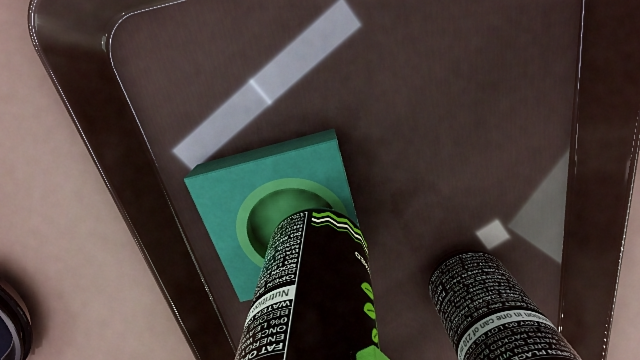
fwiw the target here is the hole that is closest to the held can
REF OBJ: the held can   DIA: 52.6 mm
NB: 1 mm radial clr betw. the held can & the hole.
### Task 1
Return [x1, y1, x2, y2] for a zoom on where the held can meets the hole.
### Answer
[190, 90, 460, 360]
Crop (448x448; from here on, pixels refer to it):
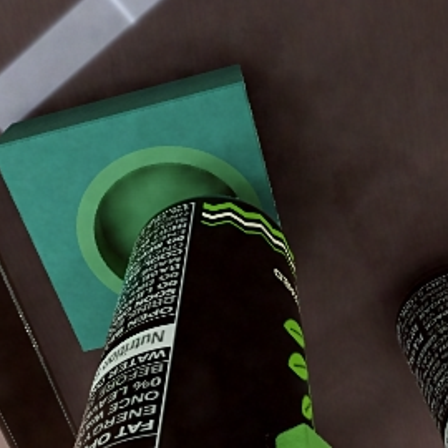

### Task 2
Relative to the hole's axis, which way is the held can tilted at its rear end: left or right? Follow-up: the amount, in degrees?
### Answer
left, 3°

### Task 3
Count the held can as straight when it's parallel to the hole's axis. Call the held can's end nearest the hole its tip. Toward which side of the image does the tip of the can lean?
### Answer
Right

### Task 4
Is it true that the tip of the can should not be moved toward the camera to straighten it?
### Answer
Yes
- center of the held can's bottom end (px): [214, 247]
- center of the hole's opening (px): [171, 233]
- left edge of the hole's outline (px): [93, 229]
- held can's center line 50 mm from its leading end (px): [204, 363]
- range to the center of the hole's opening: 20.0 cm
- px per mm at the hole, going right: 2.8
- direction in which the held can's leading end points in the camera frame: [0.05, -0.45, 0.89]
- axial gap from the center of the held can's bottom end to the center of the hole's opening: 8 mm
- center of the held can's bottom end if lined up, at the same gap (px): [170, 245]
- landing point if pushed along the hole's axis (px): [213, 234]
